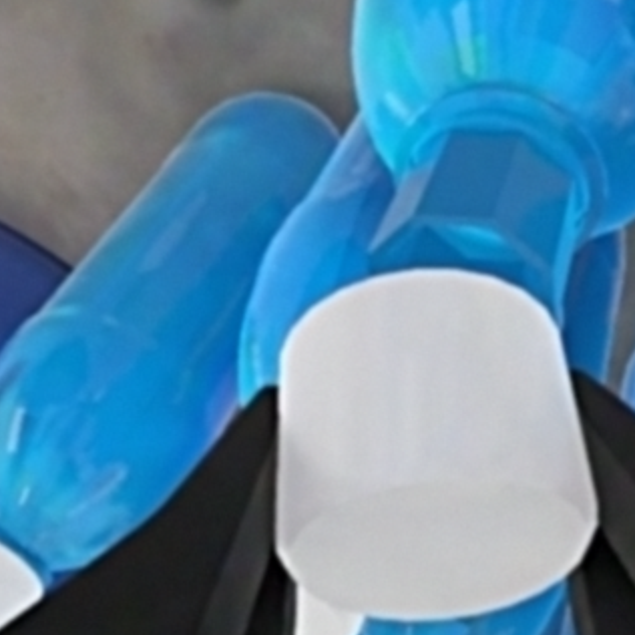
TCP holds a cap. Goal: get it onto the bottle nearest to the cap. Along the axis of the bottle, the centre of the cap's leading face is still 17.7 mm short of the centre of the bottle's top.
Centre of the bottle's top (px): (460,293)
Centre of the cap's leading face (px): (421,367)
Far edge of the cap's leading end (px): (390,446)
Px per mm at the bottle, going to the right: 8.0
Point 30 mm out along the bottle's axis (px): (394,472)
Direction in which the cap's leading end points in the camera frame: [-0.03, -0.55, 0.83]
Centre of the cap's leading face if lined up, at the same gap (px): (425,391)
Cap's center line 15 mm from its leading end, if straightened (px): (382,468)
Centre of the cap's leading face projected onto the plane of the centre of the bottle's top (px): (457,270)
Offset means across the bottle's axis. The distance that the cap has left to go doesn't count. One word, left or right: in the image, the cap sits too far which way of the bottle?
left
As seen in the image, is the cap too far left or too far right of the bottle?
Too far left
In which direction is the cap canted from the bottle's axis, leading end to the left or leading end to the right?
Left
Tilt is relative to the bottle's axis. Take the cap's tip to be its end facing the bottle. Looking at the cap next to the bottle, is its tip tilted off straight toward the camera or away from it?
Its tip is tilted off toward the camera.
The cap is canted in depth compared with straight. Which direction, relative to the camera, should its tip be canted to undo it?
Away from the camera
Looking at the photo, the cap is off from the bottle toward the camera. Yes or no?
Yes
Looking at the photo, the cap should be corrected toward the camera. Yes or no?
No
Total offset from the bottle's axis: 3.8 mm
